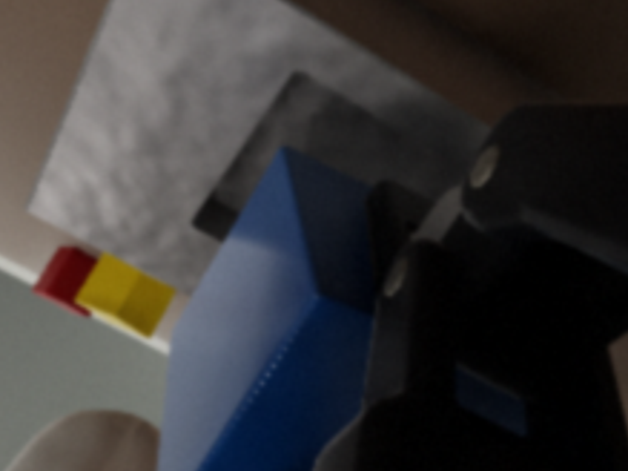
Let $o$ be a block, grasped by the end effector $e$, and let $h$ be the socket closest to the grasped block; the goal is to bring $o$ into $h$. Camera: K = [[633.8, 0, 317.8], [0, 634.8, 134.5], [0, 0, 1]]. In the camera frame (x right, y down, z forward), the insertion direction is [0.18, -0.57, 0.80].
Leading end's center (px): x=325, y=283
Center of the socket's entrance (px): x=340, y=214
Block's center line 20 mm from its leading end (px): x=342, y=346
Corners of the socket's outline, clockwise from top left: x=296, y=67, x=516, y=202, x=373, y=325, x=189, y=224
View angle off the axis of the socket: 43 deg
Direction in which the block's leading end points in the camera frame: [-0.14, -0.37, 0.92]
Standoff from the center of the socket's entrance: 13.1 mm
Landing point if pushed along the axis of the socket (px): x=334, y=240
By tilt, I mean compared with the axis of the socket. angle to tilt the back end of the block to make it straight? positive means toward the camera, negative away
-17°
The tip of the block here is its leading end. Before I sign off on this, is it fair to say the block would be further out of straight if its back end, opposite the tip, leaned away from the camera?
No
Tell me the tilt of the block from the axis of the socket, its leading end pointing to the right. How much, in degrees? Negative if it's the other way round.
-16
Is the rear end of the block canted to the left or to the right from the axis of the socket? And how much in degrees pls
16 deg right
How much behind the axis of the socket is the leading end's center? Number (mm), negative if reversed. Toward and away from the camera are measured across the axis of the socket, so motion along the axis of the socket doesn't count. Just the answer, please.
8.4
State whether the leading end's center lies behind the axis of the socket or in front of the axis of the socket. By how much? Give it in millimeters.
8.4 mm behind
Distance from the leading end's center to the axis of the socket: 8.4 mm
